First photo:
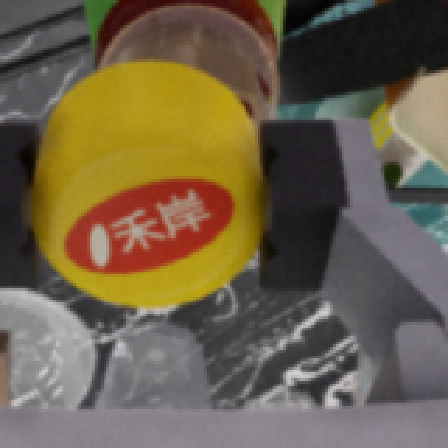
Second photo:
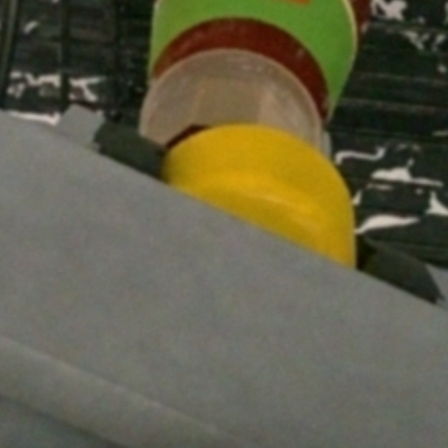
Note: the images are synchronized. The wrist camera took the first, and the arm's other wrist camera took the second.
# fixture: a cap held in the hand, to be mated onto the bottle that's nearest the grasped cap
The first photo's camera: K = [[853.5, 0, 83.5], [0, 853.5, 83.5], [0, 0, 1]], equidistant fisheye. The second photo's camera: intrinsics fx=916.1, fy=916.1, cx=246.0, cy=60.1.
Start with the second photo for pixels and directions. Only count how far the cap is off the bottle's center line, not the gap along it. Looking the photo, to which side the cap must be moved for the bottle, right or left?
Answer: Left
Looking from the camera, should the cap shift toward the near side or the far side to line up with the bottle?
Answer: Near side
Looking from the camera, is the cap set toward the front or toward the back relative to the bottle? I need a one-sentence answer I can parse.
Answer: It is set toward the back.
